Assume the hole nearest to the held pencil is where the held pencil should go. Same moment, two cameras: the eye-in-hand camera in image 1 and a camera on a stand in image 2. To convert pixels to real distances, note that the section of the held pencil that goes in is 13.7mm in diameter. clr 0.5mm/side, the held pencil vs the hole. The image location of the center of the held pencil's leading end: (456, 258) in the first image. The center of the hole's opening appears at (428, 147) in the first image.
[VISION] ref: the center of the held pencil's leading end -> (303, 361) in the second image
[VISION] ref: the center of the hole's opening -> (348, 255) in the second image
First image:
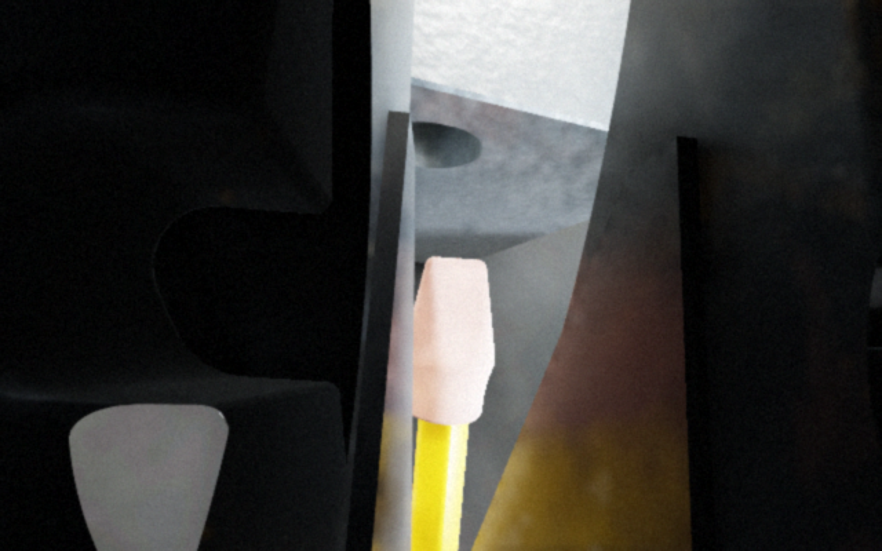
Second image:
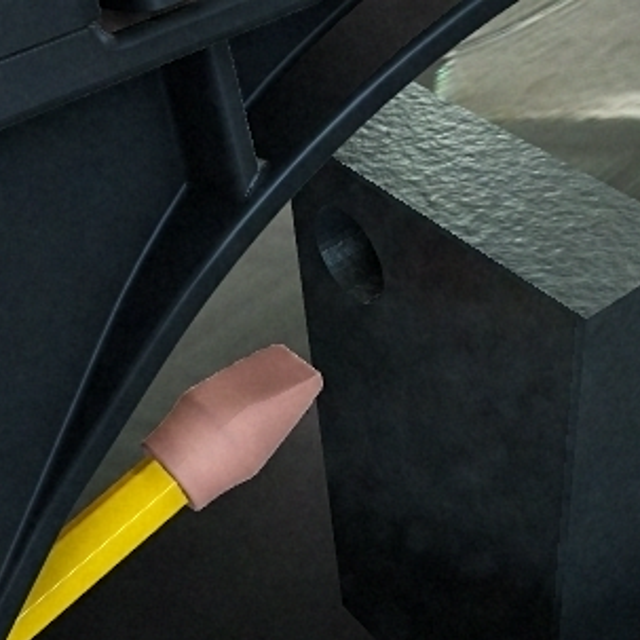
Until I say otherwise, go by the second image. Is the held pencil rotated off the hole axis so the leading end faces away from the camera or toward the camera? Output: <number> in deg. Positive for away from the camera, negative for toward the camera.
-7
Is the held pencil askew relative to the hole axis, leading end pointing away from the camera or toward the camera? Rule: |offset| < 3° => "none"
toward
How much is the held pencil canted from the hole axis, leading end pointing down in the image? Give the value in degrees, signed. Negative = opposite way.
-10
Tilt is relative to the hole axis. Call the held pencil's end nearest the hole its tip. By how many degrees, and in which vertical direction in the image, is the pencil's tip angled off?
10° up
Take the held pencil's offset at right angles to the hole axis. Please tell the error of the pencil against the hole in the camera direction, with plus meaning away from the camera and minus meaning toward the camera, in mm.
-1 mm
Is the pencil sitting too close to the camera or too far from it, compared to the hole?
Too close
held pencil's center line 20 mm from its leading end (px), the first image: (445, 390)
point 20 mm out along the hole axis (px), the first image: (418, 295)
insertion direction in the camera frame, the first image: [0.06, -0.99, 0.13]
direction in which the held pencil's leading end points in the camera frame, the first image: [0.08, -0.99, -0.08]
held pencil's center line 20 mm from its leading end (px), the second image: (187, 461)
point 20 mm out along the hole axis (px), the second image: (225, 324)
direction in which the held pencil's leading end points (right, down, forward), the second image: [0.75, -0.64, 0.19]
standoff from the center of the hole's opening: 14 mm
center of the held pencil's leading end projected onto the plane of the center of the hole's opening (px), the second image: (384, 313)
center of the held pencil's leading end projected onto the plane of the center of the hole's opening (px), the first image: (461, 170)
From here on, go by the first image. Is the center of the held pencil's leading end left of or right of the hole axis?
right
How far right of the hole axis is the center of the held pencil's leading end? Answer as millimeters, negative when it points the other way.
+5
